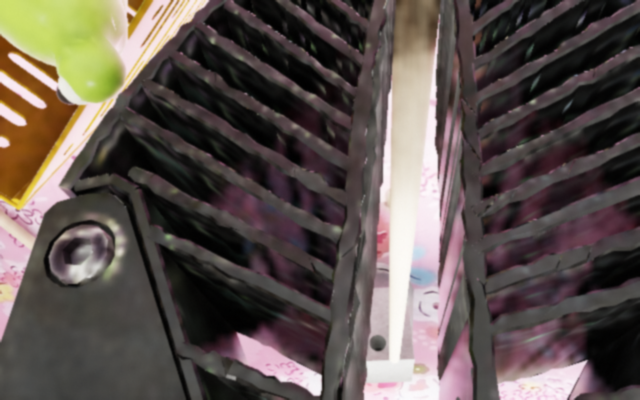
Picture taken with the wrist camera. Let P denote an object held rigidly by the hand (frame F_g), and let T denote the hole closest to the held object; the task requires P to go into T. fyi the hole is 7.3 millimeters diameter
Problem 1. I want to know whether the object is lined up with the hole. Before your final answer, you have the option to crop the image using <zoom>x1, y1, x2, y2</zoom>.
<zoom>360, 300, 460, 400</zoom>
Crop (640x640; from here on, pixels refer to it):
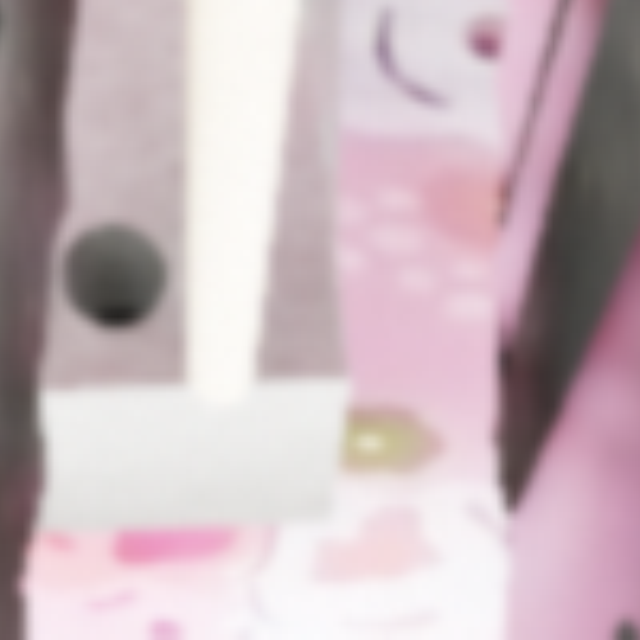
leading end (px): (219, 376)
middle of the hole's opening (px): (113, 275)
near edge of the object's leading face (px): (220, 409)
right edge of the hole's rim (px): (166, 275)
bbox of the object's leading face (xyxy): [186, 344, 252, 409]
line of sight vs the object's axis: 15 degrees
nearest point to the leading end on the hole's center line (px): (112, 261)
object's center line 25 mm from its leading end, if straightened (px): (221, 268)
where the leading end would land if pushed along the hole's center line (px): (218, 389)
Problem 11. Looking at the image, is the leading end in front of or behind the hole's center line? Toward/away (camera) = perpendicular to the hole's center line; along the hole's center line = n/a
in front
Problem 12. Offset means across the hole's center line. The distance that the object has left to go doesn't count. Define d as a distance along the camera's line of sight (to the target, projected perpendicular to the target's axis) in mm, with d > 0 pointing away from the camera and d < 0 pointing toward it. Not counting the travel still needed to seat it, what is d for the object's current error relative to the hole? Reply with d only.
-7.9
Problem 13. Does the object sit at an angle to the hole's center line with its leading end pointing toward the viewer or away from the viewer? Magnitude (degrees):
0 degrees
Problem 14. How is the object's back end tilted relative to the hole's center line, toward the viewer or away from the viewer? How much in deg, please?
0 degrees
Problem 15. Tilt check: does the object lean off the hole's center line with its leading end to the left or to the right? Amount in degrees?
1 degree left
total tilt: 1 degree
